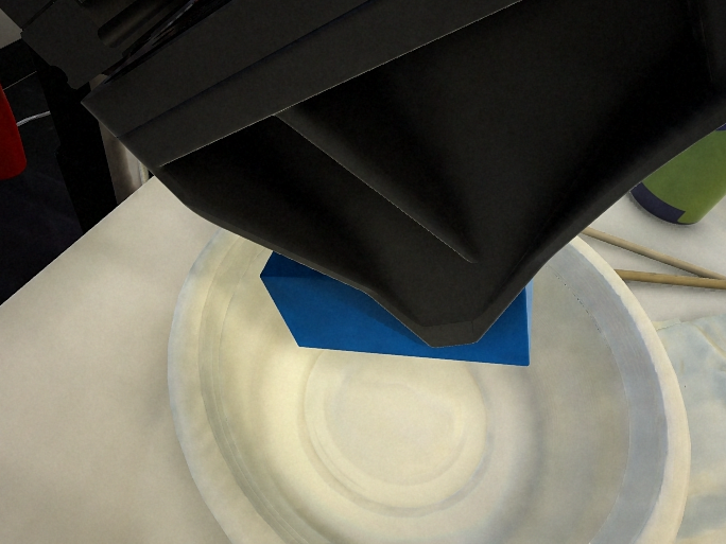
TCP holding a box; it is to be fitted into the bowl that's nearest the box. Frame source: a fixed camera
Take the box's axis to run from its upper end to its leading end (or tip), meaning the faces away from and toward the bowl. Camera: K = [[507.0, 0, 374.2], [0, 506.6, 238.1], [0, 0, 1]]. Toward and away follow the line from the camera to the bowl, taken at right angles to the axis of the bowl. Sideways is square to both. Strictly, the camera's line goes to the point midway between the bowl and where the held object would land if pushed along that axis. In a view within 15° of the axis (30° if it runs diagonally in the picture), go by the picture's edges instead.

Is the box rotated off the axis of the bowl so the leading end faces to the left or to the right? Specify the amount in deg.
right, 25°
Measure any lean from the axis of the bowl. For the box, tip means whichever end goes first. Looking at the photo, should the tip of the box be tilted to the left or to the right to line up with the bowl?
To the left.
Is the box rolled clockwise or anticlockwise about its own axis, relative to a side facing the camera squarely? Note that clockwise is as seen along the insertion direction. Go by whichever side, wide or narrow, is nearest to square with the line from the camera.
clockwise
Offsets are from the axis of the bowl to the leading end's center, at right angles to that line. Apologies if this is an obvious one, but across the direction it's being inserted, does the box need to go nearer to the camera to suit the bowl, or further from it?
further
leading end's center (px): [415, 311]
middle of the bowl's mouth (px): [442, 334]
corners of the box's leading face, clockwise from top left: [330, 269], [533, 275], [529, 367], [298, 347]
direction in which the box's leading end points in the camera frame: [0.23, 0.72, 0.65]
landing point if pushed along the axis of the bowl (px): [401, 340]
